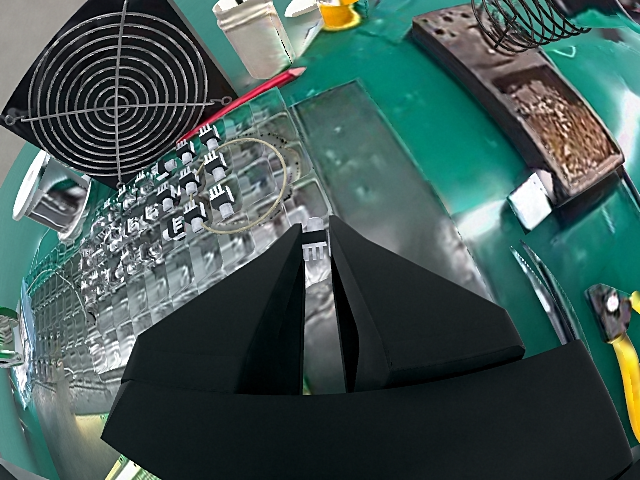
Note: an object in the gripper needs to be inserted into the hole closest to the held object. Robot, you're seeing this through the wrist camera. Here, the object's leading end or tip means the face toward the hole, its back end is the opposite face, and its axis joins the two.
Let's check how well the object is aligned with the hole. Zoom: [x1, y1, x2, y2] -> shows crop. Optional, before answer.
[240, 190, 360, 310]
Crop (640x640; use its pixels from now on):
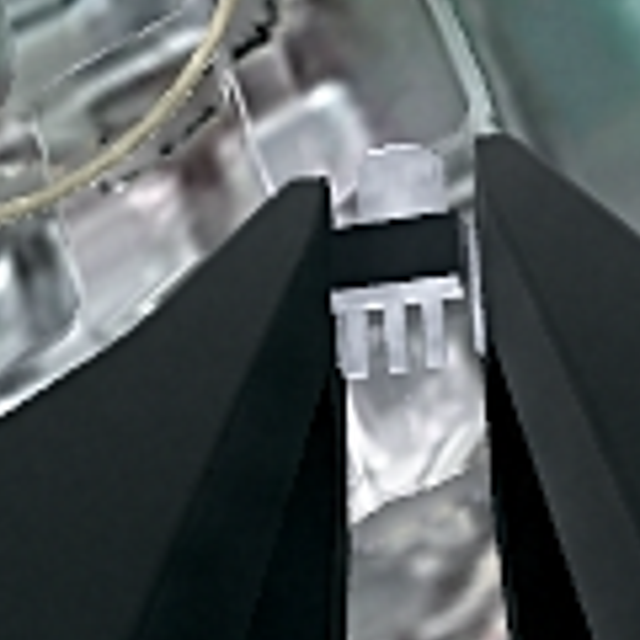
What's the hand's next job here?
It's lined up and straight, so guide it straight in.
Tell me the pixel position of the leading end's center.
(423, 290)
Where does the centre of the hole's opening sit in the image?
(444, 309)
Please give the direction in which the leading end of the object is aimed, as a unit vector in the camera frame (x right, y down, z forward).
[0.24, 0.29, 0.93]
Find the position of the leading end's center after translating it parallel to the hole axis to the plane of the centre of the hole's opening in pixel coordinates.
(456, 323)
